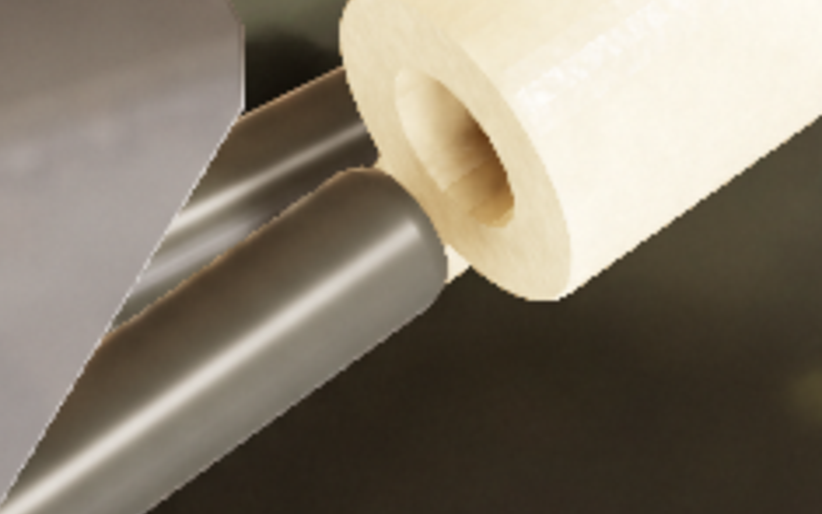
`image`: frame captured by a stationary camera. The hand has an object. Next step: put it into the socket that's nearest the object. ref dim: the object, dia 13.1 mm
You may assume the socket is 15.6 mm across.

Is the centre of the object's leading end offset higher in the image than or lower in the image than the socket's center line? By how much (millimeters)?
Lower, 3.0 mm
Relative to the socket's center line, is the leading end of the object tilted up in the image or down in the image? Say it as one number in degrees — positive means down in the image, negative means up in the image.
-1
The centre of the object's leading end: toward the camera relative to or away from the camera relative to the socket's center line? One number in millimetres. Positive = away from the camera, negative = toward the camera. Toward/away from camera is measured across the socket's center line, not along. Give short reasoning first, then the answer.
Leading end at [403, 226], socket at [453, 148]
Gap along the axis ≈ 8.3 mm
Pushed straight in, it lands at [480, 173]
Its miss has a component of 8.0 px toward the camera
Scale that way ≈ 4.45 px/mm
Offset = 8.0 / 4.45 = 1.8 mm
Answer: -1.8
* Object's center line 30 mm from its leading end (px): [119, 428]
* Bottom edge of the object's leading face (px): [448, 290]
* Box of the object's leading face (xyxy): [352, 160, 454, 290]
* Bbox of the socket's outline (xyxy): [394, 68, 513, 227]
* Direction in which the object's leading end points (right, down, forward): [0.77, -0.53, 0.36]
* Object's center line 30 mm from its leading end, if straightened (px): [113, 424]
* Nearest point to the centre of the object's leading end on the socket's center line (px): [376, 200]
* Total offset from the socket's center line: 3.5 mm
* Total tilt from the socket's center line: 2°
